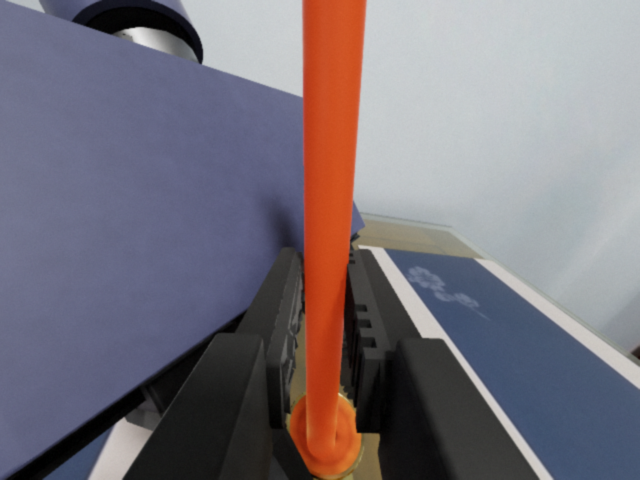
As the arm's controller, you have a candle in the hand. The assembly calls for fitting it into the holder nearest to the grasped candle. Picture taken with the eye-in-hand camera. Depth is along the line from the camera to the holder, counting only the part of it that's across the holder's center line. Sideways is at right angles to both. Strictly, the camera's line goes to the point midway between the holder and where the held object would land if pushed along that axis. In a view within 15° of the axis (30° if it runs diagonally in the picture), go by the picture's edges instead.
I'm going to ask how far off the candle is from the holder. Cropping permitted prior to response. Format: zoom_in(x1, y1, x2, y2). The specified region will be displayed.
zoom_in(250, 330, 400, 480)
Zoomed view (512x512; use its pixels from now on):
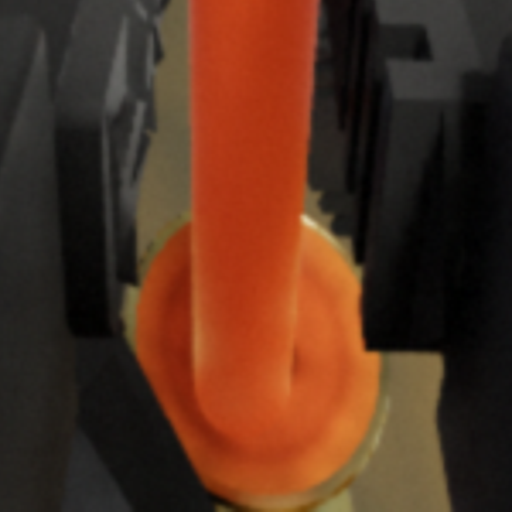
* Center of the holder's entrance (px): [259, 330]
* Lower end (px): [242, 382]
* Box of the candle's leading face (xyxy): [194, 328, 289, 442]
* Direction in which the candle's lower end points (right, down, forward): [-0.01, 0.90, 0.44]
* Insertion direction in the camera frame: [-0.21, 0.87, 0.45]
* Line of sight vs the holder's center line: 28°
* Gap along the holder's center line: 1.1 mm
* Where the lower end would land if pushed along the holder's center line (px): [240, 386]
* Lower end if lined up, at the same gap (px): [261, 326]
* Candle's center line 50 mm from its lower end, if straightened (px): [355, 120]
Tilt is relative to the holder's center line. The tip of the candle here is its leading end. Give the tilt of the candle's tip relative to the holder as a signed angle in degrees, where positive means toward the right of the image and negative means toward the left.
+11°
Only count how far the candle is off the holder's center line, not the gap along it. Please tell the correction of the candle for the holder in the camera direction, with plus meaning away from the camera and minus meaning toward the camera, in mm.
+6.7 mm
